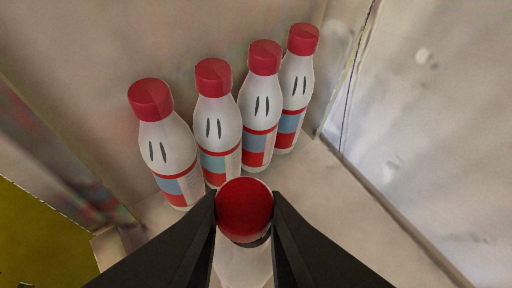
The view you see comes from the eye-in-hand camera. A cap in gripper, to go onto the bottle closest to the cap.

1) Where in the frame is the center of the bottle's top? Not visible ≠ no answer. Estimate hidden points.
[248, 222]
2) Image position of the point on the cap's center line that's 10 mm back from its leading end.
[244, 206]
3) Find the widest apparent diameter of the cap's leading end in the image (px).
58
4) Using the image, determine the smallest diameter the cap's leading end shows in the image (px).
57
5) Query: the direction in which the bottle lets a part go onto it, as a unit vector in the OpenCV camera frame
[-0.06, 0.57, 0.82]
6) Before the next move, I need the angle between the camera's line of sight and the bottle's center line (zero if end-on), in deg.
18
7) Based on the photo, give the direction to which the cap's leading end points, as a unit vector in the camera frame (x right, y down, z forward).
[-0.05, 0.49, 0.87]
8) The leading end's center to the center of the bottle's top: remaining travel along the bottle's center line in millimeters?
2 mm
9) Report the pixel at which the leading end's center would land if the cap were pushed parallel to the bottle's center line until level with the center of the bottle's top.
[243, 214]
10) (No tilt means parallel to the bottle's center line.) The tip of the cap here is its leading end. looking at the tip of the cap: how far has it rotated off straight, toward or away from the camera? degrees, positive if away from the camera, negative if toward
+5°
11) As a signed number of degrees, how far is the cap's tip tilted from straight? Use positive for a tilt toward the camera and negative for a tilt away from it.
-5°
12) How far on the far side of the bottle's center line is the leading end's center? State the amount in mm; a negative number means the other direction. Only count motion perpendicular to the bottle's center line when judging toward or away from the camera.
+4
